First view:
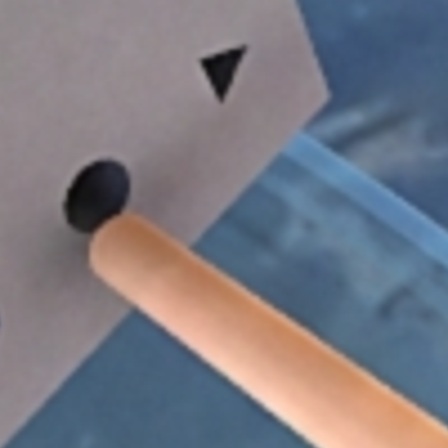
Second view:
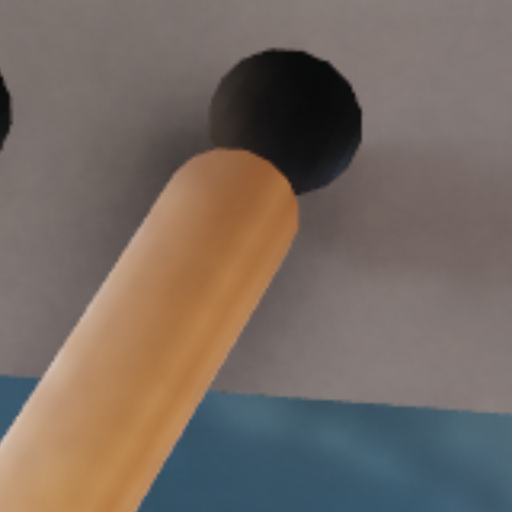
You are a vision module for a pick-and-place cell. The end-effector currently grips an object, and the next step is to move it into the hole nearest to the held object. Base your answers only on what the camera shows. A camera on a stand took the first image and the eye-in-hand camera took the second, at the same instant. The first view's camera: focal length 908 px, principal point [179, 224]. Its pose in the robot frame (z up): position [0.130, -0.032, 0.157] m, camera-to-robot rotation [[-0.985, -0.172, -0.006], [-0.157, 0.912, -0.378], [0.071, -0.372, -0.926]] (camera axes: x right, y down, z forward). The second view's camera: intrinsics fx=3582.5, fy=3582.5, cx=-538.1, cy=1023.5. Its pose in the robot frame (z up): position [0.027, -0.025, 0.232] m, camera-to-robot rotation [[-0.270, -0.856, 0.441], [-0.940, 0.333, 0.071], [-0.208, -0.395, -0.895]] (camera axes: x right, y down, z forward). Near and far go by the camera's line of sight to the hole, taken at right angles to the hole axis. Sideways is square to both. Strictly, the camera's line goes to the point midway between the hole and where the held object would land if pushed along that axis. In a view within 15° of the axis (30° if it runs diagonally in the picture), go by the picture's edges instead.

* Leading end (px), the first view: [116, 243]
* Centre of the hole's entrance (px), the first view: [98, 196]
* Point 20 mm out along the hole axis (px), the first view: [236, 288]
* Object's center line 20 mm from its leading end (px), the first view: [254, 345]
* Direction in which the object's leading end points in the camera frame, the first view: [-0.64, -0.42, 0.64]
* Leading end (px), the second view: [233, 208]
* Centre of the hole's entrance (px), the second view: [284, 123]
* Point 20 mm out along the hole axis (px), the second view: [186, 289]
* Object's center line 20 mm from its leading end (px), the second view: [126, 382]
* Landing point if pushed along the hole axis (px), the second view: [246, 187]
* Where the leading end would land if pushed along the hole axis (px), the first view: [99, 232]

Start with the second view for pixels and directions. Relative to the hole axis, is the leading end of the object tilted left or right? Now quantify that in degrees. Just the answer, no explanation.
0°

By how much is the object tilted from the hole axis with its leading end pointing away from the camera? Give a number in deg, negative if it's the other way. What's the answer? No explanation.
-1

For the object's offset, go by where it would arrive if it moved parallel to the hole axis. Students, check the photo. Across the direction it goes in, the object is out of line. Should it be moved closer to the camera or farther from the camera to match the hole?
Closer

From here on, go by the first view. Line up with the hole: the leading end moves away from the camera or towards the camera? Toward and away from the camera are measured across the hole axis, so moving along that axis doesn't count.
Towards

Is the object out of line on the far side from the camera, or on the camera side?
On the far side from the camera, 3.1 mm.
